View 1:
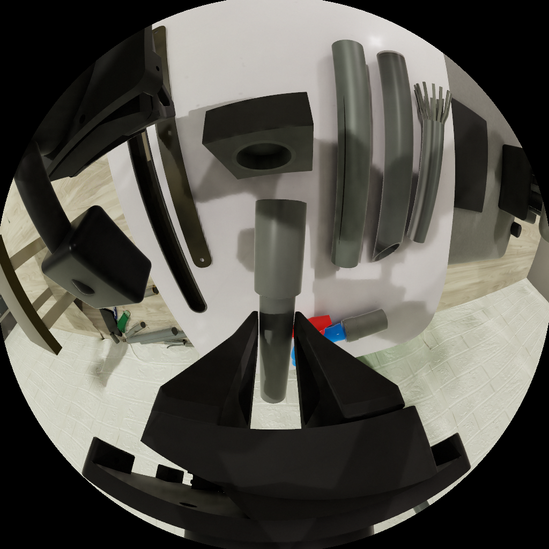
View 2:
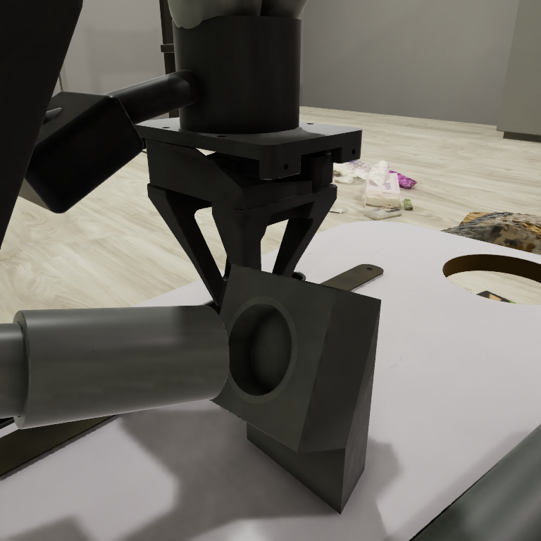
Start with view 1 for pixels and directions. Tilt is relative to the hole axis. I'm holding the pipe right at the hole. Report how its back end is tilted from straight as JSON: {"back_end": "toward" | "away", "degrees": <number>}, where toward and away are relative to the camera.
{"back_end": "away", "degrees": 11.6}

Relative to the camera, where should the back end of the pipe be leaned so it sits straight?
Toward the camera

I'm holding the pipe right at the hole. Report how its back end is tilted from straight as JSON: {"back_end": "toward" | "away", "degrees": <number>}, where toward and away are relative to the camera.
{"back_end": "away", "degrees": 11.6}

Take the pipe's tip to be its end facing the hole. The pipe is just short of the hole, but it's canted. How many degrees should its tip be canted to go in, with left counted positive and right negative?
+5.1°

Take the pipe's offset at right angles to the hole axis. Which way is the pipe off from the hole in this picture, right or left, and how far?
Right, 7.8 mm

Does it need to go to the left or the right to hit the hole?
left
